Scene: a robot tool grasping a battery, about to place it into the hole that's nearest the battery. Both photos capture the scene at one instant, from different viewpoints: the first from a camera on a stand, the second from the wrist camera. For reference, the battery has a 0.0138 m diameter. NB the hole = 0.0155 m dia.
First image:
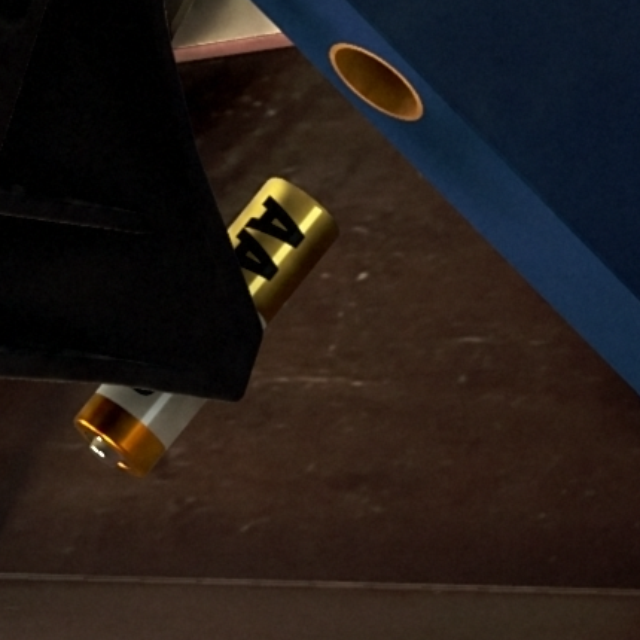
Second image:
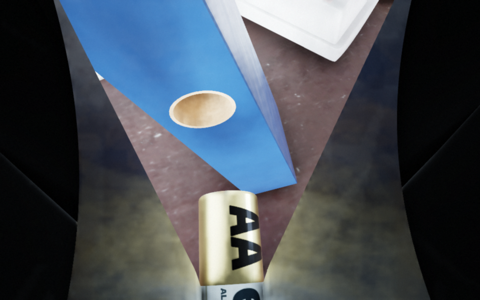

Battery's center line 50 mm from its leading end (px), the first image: (102, 456)
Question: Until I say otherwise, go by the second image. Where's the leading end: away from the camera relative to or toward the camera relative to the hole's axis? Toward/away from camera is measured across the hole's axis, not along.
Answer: Away
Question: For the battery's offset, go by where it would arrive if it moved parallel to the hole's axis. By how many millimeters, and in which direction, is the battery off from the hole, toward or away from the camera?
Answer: 1.6 mm away from the camera
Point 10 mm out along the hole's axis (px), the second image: (207, 144)
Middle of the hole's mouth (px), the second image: (203, 111)
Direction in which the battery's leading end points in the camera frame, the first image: [0.62, -0.76, 0.20]
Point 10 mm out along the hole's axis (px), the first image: (339, 129)
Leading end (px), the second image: (227, 197)
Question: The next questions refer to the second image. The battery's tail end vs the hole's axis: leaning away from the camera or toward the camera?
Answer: Away
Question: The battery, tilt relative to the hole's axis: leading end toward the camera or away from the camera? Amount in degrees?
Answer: Toward, 3°
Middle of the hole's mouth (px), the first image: (375, 82)
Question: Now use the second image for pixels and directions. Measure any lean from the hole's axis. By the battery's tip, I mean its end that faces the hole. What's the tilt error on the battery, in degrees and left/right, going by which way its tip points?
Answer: 6° right
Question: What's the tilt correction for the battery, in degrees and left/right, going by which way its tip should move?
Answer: 6° left
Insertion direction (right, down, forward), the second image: [-0.17, -0.89, 0.42]
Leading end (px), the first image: (306, 205)
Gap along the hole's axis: 23.7 mm
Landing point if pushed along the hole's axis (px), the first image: (393, 91)
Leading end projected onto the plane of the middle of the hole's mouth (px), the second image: (214, 112)
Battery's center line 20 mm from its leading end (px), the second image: (232, 289)
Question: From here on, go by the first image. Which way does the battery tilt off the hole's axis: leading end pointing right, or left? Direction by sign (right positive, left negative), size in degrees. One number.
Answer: +1
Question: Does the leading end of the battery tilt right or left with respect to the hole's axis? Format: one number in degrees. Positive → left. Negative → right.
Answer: -1
